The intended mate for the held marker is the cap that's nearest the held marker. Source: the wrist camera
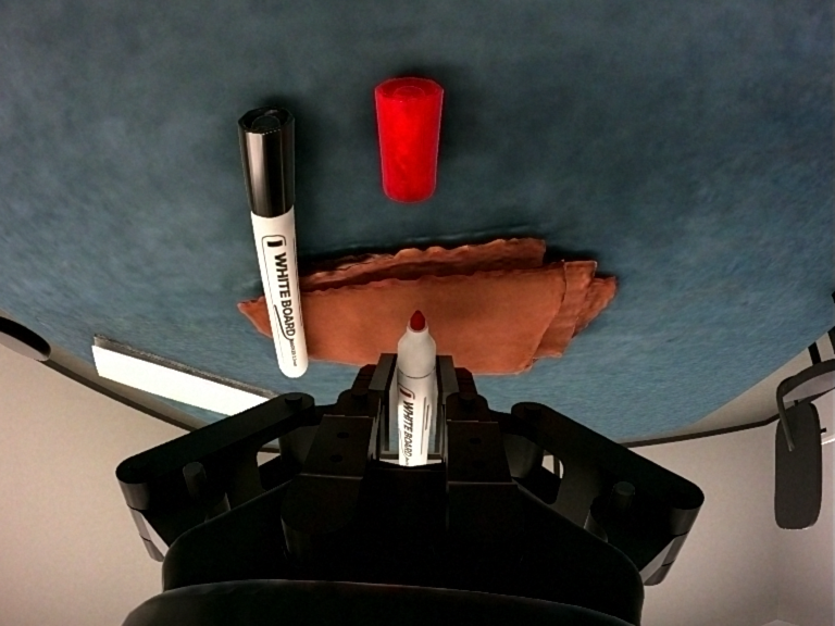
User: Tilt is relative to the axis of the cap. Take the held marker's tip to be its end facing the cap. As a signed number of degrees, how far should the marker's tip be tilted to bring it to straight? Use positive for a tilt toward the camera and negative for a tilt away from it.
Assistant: +5°
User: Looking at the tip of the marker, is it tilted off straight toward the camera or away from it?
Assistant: Away
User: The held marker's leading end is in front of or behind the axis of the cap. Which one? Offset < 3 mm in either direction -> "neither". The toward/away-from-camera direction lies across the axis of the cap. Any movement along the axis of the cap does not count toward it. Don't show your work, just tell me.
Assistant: In front
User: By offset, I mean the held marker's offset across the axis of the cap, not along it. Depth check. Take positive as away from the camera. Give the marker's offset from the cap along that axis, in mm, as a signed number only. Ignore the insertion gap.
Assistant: -23
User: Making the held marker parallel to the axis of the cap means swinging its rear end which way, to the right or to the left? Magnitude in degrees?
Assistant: Right, 1°
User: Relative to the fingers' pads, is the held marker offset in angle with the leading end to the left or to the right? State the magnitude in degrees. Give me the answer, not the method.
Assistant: 0°
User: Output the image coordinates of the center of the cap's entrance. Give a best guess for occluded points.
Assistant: (409, 187)
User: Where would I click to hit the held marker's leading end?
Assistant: (418, 312)
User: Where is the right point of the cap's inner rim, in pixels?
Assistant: (431, 187)
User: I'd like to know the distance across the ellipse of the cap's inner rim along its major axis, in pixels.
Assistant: 45 px
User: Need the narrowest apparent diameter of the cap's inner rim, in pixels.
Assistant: 26 px
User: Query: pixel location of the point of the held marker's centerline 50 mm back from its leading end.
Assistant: (415, 396)
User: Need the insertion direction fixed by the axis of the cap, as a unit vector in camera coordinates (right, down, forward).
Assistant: [0.01, -0.61, -0.79]
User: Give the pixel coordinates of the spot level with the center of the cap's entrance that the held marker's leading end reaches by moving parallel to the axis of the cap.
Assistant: (419, 240)
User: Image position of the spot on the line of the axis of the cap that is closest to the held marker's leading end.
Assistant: (409, 258)
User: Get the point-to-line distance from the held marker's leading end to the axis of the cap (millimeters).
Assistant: 23 mm
